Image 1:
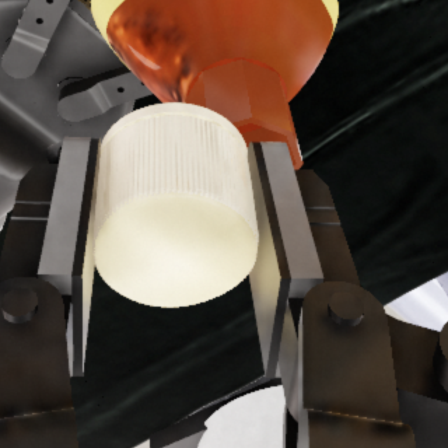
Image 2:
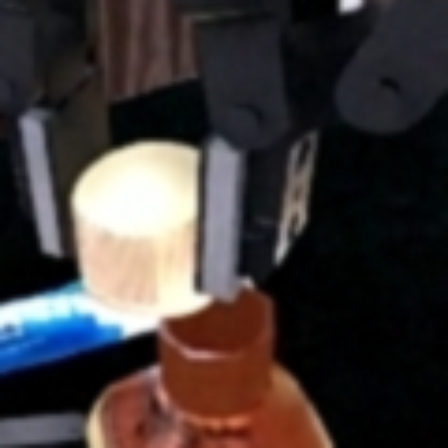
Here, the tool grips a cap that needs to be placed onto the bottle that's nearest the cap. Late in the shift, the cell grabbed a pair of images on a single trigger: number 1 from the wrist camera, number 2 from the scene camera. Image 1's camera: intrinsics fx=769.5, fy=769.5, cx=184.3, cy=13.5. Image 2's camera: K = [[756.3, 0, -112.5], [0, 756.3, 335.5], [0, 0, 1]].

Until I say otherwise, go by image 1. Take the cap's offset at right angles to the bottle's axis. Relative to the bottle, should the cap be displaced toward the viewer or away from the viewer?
Away from the viewer
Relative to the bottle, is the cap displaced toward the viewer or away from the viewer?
Toward the viewer
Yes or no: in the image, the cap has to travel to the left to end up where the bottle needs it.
No
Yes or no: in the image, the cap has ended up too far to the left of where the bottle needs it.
Yes
